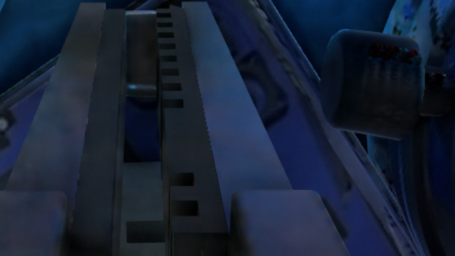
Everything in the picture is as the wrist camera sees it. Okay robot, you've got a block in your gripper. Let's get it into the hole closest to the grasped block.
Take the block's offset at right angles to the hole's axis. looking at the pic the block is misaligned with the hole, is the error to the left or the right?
to the left

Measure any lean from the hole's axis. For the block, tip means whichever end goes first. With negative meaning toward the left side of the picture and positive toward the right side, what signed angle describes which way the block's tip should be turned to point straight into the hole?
+2°

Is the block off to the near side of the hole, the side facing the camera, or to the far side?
far
